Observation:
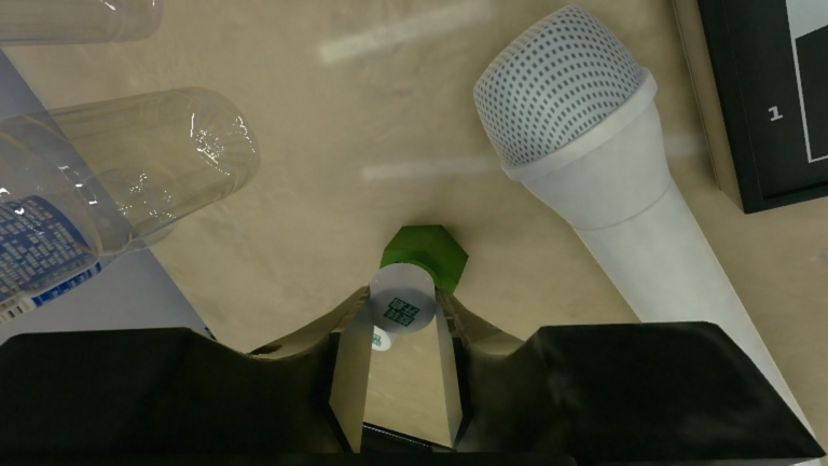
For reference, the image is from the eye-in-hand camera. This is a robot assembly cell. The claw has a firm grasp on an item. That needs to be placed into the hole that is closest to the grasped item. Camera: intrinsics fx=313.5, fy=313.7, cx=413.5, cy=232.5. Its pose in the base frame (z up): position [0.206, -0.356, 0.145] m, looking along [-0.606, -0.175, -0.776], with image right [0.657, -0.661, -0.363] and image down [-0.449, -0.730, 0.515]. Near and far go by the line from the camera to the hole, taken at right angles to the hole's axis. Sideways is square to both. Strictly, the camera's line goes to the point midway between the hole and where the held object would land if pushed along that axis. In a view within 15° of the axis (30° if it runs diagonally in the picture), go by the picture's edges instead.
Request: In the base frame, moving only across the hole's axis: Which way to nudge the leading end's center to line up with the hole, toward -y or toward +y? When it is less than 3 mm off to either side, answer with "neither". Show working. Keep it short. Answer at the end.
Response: Move to the right ≈ 4.1 mm, along [0.38, -0.92, 0.00]
Move away from the viewer ≈ 15.3 mm, along [-0.92, -0.38, 0.00]
y: 4.1 × -0.92 + 15.3 × -0.38 = -9.6 mm
Answer: -y
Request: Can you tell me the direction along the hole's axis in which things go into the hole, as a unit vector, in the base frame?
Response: [0.00, 0.00, -1.00]
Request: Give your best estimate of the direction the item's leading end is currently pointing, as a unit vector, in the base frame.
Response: [-0.28, 0.27, -0.92]
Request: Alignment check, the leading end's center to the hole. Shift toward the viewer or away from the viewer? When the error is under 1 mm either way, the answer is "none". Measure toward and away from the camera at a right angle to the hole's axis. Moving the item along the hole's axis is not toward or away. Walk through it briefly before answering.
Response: Leading end at (401, 287), hole at (414, 282)
Gap along the axis ≈ 21.1 mm
Pushed straight in, it lands at (417, 261)
Its miss has a component of 20.4 px toward the viewer
Scale that way ≈ 1.34 px/mm
Offset = 20.4 / 1.34 = 15.2 mm
Answer: Away
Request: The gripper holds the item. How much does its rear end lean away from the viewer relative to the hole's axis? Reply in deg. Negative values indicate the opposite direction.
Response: -9
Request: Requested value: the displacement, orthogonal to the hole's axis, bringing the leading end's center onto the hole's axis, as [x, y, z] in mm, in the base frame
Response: [-12.6, -9.6, 0.0]
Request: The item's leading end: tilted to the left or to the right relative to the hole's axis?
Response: Left
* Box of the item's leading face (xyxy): [369, 262, 433, 310]
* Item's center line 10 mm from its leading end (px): (401, 303)
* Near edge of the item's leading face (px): (413, 263)
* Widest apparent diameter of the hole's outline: 58 px
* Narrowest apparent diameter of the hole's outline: 40 px
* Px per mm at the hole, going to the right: 1.8
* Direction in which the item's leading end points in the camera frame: [-0.02, -0.55, 0.84]
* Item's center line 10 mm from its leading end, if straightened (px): (392, 302)
